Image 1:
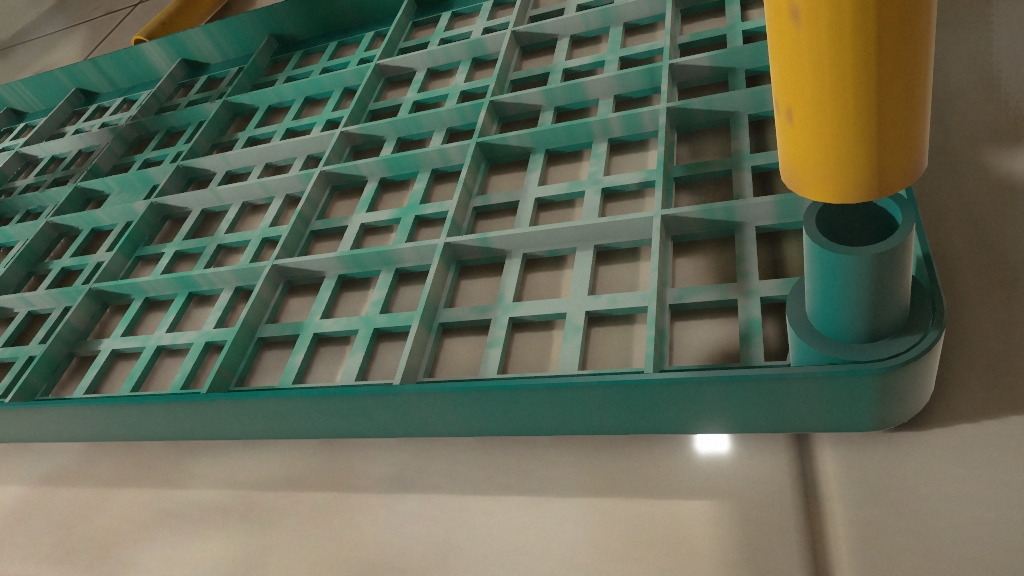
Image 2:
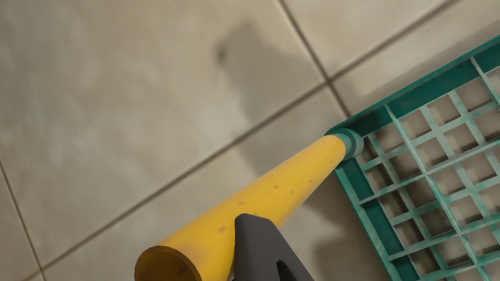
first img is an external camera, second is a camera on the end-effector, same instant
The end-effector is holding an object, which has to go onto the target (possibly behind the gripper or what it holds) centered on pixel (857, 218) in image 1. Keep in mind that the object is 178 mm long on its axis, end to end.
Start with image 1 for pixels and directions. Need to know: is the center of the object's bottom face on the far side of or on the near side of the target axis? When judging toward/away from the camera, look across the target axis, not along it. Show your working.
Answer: Image 1: leading end at [850, 163], target at [857, 218]
Image 2: leading end at [330, 150], target at [331, 146]
Let g be the gap along the axis, d the offset away from image 1's camera, and s the offset to the right in image 1
s ≈ -1.0 mm
In image 1 it looks 8.1 mm out along the axis: 0.7 g + 0.71 d = 8.1
In image 2 it looks 1.9 mm across the axis (down is positive): 0.99 d + 0.14 s = 1.9
Solving: g = 9.5 mm, d = 2.1 mm
Final answer: far side
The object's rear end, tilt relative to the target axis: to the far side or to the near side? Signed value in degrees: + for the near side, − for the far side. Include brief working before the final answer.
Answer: If it were straight, the object would be seen about 49° from end-on
It's seen about 56° from end-on
Its rear end leans 56 - 49 = 7° to the far side, so its leading end points to the near side
Final answer: -7
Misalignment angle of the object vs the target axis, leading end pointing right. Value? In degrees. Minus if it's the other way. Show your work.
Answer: Leading end at [850, 163]
20 mm back along its center line: [848, 34]
If it were straight, that would be at [851, 43]
The difference has a component of 3.5 px left
At about 8.74 px/mm, that's 3.5 / 8.74 = 0.4 mm
Its rear end leans asin(0.4 / 20) = 1° that way, so its leading end points right
Final answer: 1
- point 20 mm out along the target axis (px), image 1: [859, 112]
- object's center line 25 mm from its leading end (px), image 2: [321, 157]
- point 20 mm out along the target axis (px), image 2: [322, 148]
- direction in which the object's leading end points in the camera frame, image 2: [0.40, -0.15, 0.91]
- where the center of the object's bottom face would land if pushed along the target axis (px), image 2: [334, 149]
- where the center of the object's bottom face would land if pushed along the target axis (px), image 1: [850, 208]
